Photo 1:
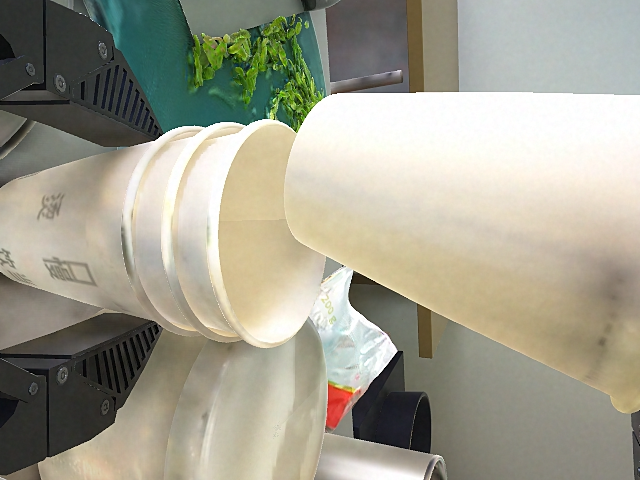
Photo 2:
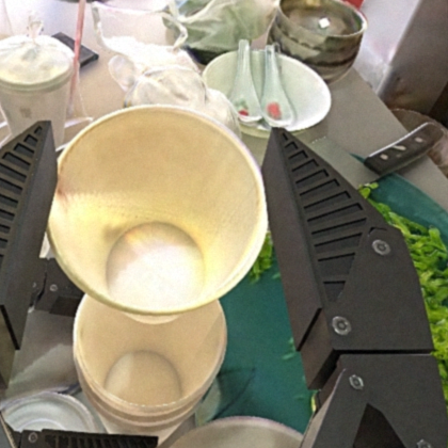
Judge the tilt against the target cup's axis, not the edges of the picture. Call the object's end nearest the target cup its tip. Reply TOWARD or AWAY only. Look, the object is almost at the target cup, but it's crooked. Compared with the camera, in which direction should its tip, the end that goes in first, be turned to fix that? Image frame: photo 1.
TOWARD
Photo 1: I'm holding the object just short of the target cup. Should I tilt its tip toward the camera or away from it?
Toward the camera.
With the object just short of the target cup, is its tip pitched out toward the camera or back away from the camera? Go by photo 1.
Back away from the camera
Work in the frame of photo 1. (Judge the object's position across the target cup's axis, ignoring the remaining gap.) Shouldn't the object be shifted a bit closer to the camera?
Yes
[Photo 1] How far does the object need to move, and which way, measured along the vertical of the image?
21 mm toward the bottom
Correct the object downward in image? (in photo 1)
Yes
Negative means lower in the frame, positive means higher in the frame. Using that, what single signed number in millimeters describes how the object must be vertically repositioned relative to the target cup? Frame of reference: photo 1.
-21 mm
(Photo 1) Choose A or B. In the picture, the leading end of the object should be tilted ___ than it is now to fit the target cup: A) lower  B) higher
A
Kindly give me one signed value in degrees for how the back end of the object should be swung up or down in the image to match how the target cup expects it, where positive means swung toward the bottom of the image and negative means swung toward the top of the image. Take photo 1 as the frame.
-15°
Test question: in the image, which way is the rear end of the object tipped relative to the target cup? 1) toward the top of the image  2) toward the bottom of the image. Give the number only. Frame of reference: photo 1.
2
